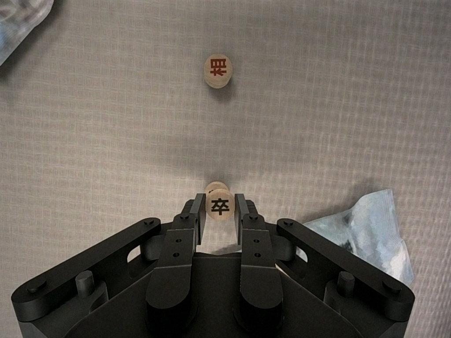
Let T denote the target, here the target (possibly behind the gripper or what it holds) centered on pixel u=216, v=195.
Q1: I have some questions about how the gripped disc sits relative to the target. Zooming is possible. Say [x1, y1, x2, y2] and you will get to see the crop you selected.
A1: [170, 140, 270, 240]
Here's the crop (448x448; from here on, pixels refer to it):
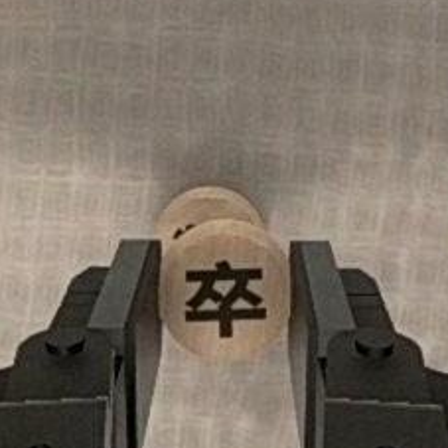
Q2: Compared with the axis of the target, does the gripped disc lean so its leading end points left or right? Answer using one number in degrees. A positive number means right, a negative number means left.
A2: 1
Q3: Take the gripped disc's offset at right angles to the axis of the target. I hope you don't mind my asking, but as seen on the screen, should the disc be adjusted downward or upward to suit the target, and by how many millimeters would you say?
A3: Downward, 2 mm
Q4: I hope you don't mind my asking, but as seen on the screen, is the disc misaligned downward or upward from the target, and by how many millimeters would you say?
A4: Upward, 2 mm
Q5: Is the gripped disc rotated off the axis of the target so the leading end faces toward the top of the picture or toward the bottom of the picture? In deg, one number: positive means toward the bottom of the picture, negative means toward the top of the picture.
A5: -1
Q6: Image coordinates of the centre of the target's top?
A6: (209, 248)
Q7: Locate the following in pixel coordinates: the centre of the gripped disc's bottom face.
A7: (225, 279)
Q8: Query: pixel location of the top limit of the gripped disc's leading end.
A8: (225, 217)
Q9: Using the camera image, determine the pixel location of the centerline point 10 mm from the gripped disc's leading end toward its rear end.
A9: (225, 298)
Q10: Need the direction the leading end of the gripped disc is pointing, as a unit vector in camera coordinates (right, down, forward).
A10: [-0.01, -0.15, 0.99]
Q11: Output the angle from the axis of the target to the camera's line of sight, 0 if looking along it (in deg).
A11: 15
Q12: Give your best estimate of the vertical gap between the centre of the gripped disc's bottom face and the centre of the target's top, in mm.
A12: 30
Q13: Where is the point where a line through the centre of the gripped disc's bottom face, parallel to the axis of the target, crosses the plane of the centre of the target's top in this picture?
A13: (225, 237)
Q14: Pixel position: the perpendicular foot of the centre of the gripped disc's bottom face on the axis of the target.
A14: (207, 292)
